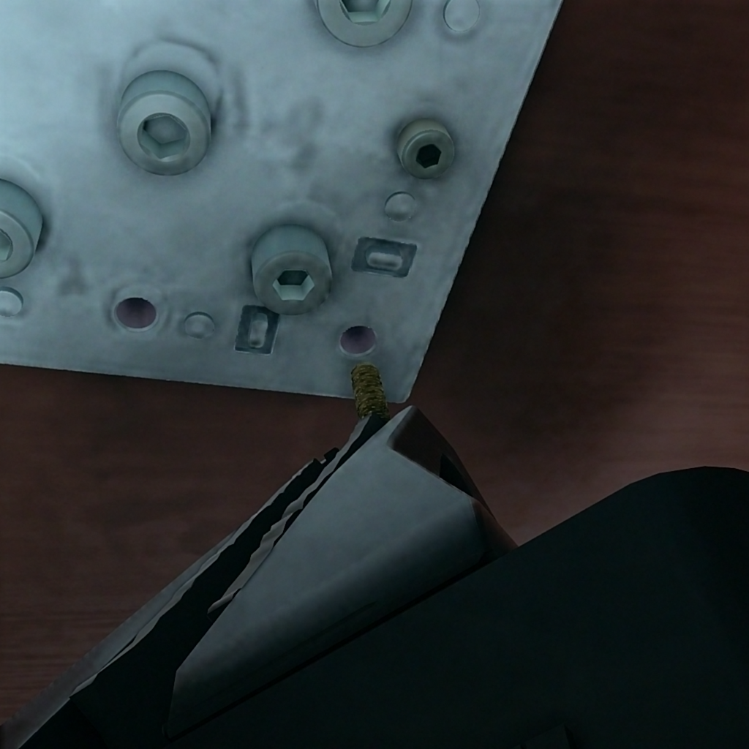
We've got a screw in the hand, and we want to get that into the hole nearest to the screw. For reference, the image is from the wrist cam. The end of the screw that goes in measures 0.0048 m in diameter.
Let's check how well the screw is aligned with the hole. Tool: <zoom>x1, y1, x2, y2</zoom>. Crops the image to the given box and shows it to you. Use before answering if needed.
<zoom>280, 260, 460, 440</zoom>
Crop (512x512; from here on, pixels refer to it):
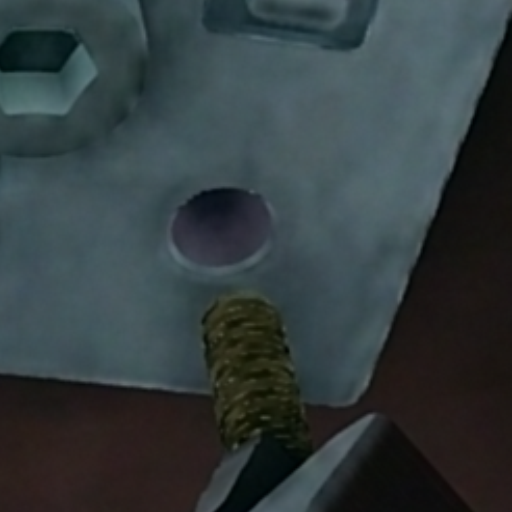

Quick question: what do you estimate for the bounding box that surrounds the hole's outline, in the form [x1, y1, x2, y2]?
[171, 190, 272, 270]

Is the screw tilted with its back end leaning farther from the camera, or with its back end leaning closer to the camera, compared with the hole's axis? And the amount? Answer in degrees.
Closer, 1°

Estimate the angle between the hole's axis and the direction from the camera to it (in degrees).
39°

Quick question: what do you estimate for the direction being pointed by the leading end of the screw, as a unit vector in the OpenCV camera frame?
[-0.15, -0.63, 0.76]

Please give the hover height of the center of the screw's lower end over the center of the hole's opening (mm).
12.7 mm

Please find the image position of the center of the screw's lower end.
(239, 312)

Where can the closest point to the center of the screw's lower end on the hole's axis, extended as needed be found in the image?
(252, 360)

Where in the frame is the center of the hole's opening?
(222, 230)

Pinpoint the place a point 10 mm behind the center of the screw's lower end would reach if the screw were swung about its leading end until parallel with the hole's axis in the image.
(265, 427)

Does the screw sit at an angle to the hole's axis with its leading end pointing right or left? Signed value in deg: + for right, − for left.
0

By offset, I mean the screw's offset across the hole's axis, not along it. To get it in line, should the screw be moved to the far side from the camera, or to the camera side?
To the far side from the camera, 4.0 mm.

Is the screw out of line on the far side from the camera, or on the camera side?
On the camera side, 4.0 mm.

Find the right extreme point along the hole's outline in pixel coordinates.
(272, 219)

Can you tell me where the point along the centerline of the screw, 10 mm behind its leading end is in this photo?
(263, 425)

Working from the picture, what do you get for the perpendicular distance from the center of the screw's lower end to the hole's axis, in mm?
4.0 mm
